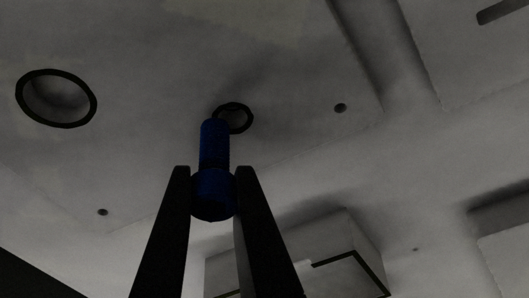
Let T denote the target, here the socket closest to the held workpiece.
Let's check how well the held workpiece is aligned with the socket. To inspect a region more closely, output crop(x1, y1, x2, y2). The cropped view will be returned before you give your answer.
crop(150, 80, 300, 230)
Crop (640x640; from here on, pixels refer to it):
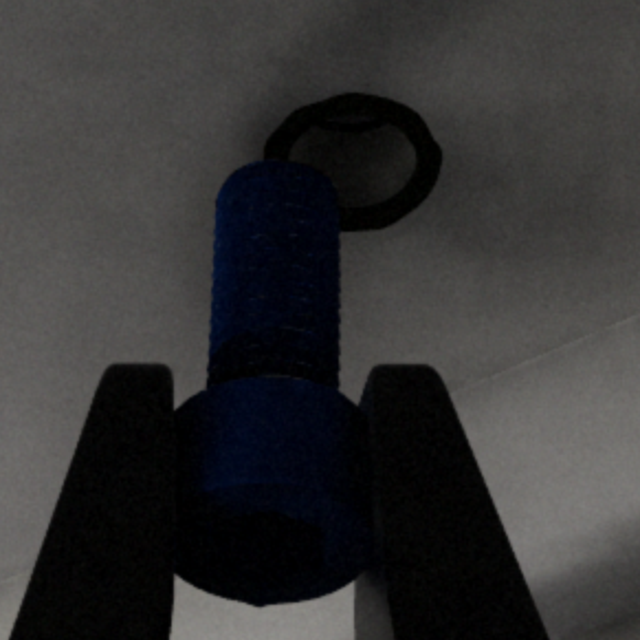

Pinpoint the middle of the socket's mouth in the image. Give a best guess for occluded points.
[352, 165]

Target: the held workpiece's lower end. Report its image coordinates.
[278, 195]

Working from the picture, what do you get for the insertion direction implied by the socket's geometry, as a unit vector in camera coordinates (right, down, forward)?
[-0.05, -0.71, 0.70]

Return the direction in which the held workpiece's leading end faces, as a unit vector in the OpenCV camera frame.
[-0.04, -0.75, 0.66]

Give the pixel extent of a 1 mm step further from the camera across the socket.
10.9

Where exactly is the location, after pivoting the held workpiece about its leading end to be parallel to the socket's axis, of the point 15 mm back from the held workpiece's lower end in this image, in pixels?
[273, 359]

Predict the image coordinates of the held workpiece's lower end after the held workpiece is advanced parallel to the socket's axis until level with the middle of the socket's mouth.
[279, 151]

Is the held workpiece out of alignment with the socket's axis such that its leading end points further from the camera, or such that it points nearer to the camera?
Nearer

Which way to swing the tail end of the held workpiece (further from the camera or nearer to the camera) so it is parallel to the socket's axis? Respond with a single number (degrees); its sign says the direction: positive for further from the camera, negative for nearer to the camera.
-3.6

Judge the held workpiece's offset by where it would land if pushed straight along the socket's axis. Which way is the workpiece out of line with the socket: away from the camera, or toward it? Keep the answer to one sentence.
It is out of line toward the camera.

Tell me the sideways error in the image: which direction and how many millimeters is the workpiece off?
Left, 5.0 mm

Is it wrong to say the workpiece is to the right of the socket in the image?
Yes
